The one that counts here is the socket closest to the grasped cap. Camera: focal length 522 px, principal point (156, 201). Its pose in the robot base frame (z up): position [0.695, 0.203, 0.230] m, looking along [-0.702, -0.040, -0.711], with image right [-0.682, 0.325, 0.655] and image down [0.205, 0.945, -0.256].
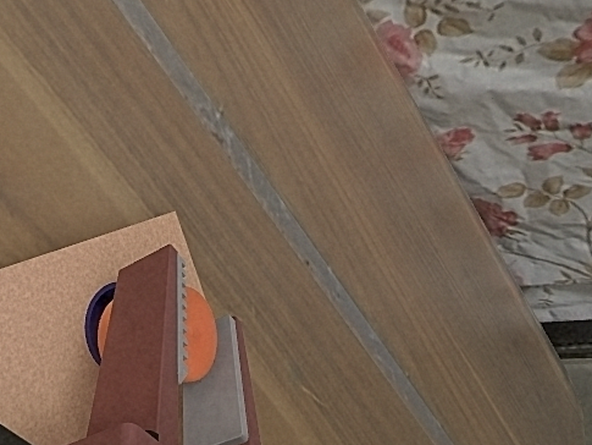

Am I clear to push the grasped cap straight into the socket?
No. Tilt the grasped cap's back end 9 degrees towards the camera, pivoting on its leading end. Move the grasped cap 4 mm up in the image and 7 mm away from the camera. Then push it straight in.
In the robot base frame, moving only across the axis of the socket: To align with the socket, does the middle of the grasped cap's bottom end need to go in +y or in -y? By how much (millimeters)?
-y, 2 mm
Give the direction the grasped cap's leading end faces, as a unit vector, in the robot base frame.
[0.14, -0.04, -0.99]
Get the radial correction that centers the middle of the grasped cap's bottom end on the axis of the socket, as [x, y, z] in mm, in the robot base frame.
[-7.6, -1.7, 0.0]
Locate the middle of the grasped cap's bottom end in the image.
(129, 339)
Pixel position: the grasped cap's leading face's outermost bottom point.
(134, 385)
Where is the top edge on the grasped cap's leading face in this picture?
(124, 295)
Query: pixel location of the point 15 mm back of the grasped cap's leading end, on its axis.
(166, 335)
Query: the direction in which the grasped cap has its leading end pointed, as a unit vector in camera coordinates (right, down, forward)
[-0.76, 0.25, 0.60]
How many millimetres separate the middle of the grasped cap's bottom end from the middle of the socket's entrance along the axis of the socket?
11 mm
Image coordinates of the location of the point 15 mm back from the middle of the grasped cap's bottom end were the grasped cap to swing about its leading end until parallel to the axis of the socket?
(160, 335)
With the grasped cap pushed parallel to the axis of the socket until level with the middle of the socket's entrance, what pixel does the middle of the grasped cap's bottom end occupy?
(108, 341)
